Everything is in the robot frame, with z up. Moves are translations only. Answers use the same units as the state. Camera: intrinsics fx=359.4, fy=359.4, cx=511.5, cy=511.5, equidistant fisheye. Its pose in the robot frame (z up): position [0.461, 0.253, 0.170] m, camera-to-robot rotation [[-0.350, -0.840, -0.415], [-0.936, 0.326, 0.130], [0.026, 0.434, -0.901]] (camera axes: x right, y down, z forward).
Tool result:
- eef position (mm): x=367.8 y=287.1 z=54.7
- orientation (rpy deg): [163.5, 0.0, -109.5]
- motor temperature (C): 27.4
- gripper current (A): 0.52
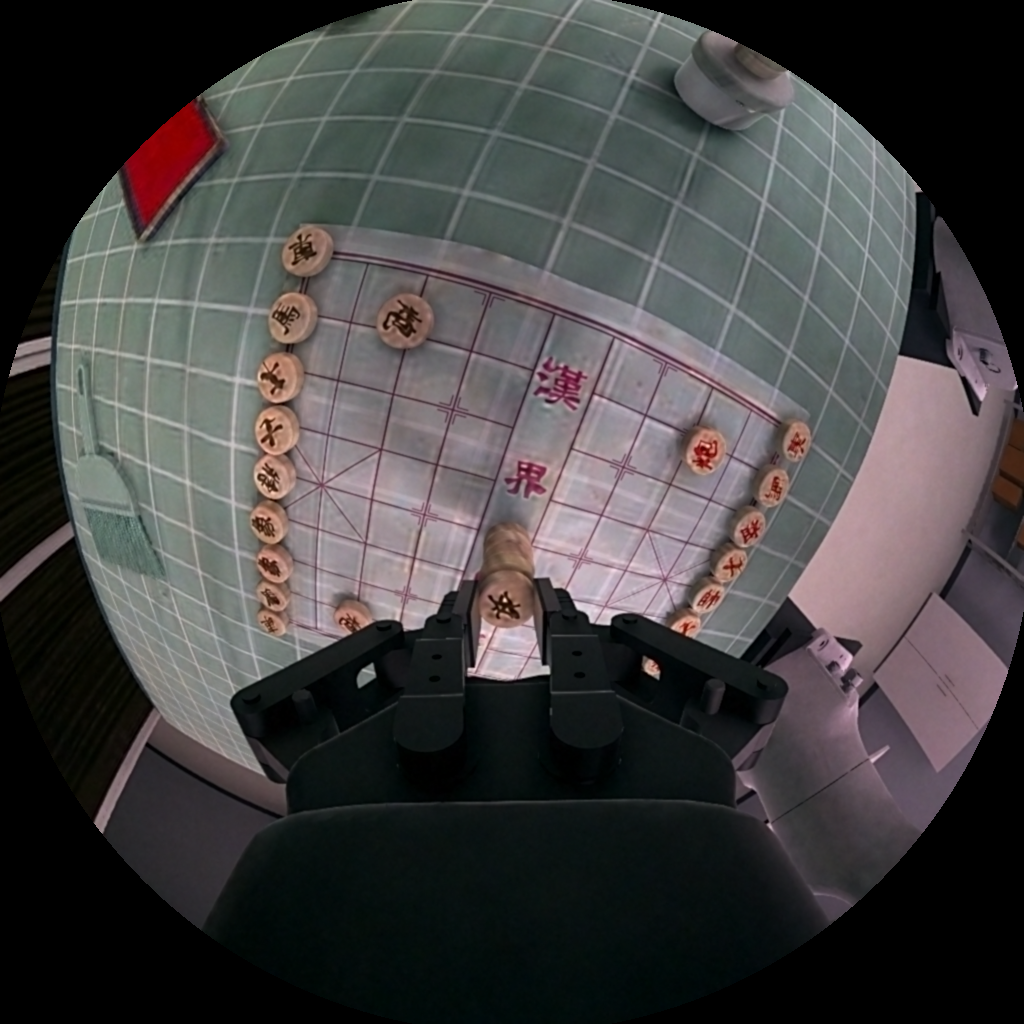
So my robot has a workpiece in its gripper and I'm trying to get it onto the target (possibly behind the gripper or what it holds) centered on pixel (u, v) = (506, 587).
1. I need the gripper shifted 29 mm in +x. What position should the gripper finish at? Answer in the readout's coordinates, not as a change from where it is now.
x=396.8 y=287.1 z=54.7

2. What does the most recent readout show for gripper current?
0.52 A

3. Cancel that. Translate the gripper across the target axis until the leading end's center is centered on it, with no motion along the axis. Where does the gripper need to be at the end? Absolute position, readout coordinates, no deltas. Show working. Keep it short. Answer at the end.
Now at x=367.8 y=287.1 z=54.7
Move by x=2.1 y=-0.8 z=0.0
x: 367.8 + 2.1 = 369.9
y: 287.1 - 0.8 = 286.3
z: 54.7 + 0.0 = 54.7
Final answer: x=369.9 y=286.3 z=54.7
